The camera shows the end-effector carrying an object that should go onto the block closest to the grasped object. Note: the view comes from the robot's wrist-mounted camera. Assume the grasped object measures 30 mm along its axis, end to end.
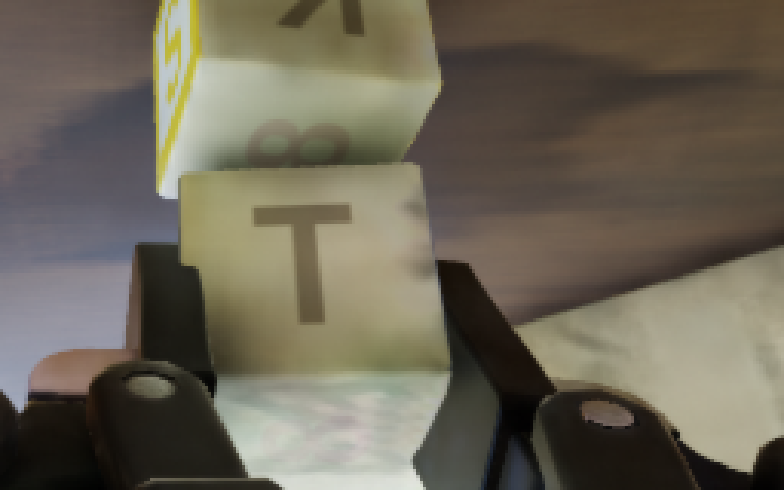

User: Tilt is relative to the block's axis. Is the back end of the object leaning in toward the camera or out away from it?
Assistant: toward

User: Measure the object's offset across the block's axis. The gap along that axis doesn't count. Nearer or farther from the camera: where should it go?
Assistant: nearer

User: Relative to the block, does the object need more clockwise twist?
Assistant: Yes.

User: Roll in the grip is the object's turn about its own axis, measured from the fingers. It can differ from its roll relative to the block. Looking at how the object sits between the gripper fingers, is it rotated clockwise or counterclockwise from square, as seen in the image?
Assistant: Counterclockwise

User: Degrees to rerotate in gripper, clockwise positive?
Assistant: +9.1°
